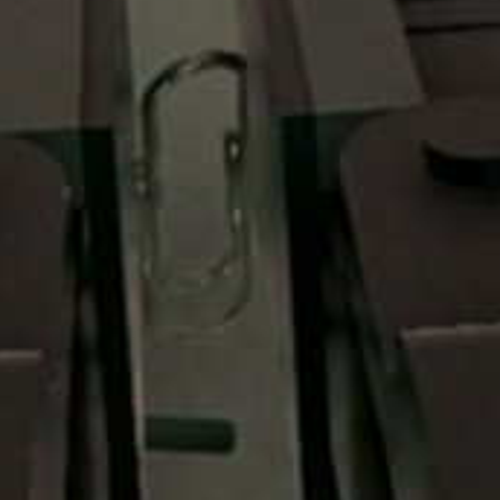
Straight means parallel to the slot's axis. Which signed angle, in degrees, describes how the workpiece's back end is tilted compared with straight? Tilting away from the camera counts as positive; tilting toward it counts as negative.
-3°

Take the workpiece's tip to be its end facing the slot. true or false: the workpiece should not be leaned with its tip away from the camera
true

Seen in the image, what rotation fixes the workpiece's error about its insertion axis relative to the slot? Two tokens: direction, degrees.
clockwise 25

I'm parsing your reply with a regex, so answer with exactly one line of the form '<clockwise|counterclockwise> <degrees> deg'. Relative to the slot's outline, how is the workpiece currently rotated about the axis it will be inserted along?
counterclockwise 25 deg

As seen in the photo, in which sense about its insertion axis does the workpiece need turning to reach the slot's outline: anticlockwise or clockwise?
clockwise

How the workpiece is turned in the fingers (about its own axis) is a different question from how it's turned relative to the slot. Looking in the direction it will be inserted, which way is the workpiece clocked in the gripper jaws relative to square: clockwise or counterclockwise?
Counterclockwise

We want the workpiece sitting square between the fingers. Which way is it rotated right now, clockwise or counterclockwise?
Right now it's rotated counterclockwise, by 19°.

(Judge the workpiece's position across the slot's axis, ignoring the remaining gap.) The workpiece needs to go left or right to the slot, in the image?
Left
